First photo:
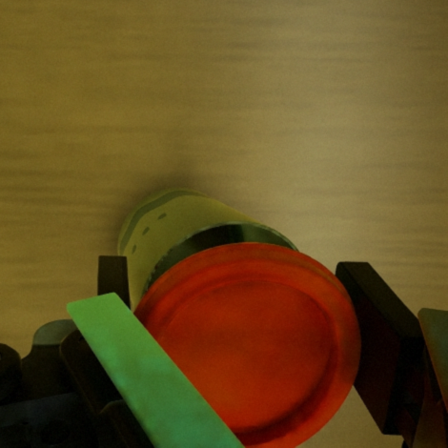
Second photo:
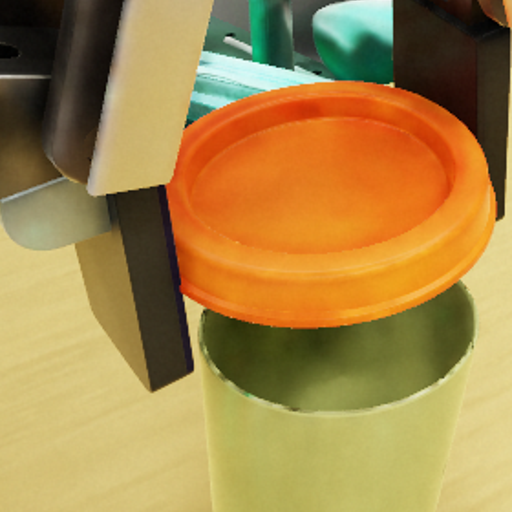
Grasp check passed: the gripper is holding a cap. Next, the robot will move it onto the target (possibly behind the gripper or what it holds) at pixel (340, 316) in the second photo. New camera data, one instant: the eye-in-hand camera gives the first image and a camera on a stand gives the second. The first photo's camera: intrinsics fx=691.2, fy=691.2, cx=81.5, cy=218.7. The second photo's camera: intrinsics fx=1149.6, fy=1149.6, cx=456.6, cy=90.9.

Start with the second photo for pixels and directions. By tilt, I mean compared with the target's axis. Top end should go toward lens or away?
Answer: away
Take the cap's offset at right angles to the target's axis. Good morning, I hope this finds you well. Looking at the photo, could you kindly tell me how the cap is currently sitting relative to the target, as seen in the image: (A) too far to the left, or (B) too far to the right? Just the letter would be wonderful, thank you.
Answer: A
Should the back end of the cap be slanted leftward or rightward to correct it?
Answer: It should be slanted rightward.
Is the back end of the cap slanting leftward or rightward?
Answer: It slants leftward.
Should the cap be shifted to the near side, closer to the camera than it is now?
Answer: No
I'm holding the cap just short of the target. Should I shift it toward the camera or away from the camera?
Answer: I should shift it away from the camera.
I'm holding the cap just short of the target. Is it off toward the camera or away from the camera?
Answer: It's off toward the camera.
